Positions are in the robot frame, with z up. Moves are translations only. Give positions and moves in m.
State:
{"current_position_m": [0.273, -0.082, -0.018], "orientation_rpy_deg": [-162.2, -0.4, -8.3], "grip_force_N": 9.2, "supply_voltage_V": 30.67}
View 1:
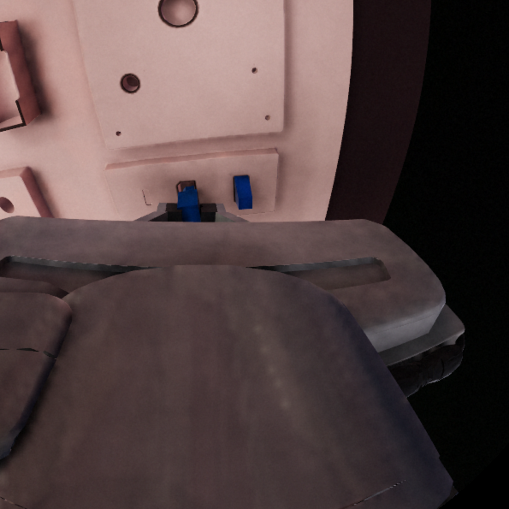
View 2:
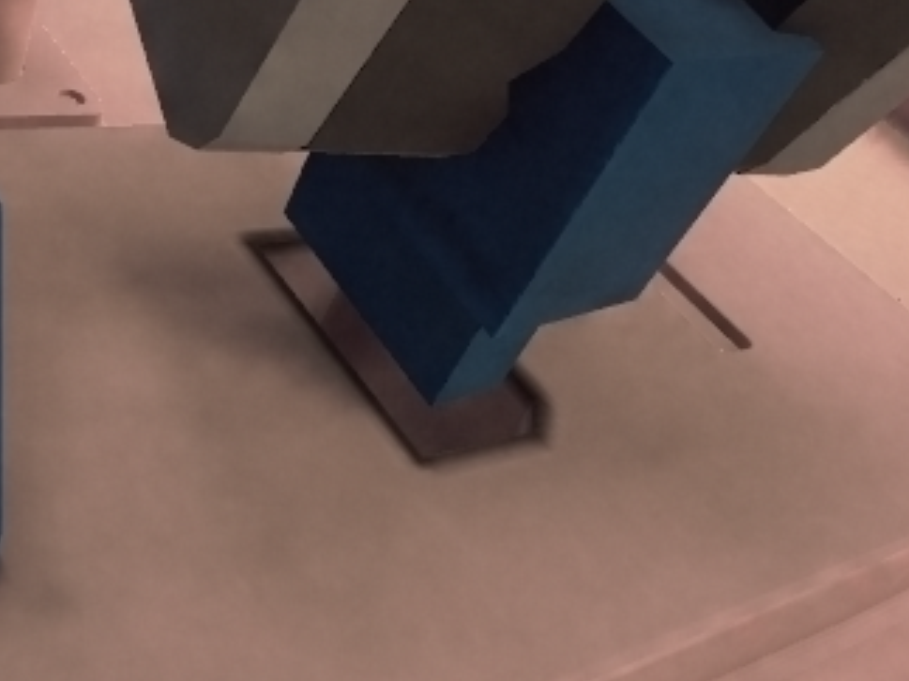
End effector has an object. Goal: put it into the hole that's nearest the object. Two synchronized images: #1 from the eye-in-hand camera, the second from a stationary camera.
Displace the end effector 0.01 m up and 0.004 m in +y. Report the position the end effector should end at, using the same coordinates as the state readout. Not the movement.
[0.273, -0.078, -0.008]
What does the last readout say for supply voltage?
30.67 V
